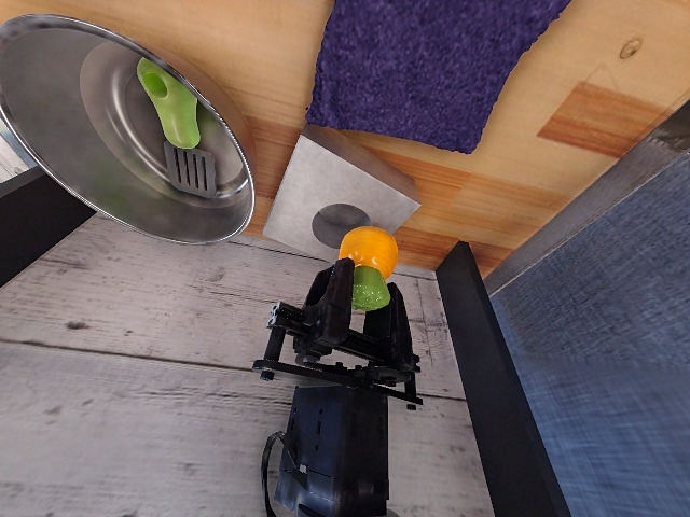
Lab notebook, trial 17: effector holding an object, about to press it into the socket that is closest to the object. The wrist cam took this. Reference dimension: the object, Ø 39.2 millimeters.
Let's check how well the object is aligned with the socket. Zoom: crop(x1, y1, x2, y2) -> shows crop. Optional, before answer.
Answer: crop(260, 180, 460, 380)
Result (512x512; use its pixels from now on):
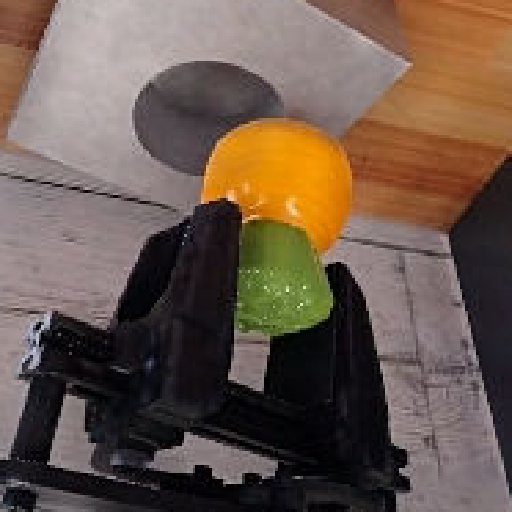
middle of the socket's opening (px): (208, 124)
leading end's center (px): (278, 160)
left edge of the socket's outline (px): (131, 121)
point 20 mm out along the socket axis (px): (203, 174)
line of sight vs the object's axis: 49°
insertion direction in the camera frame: [0.06, -0.74, 0.67]
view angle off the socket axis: 41°
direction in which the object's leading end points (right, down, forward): [0.13, -0.80, 0.59]
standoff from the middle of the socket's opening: 9.5 mm
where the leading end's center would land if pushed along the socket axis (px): (278, 137)
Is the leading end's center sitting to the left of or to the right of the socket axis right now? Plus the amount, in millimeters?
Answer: 20.2 mm right
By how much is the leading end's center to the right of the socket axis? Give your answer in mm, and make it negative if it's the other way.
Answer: 20.2
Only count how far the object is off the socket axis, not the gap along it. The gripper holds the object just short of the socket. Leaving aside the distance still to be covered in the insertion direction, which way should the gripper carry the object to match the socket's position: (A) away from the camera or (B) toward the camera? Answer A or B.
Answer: B
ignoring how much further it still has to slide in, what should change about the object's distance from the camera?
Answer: make it closer
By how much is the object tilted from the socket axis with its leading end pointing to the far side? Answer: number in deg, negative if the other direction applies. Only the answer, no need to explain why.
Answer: -5
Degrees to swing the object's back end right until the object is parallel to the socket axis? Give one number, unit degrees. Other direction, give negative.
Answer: 4
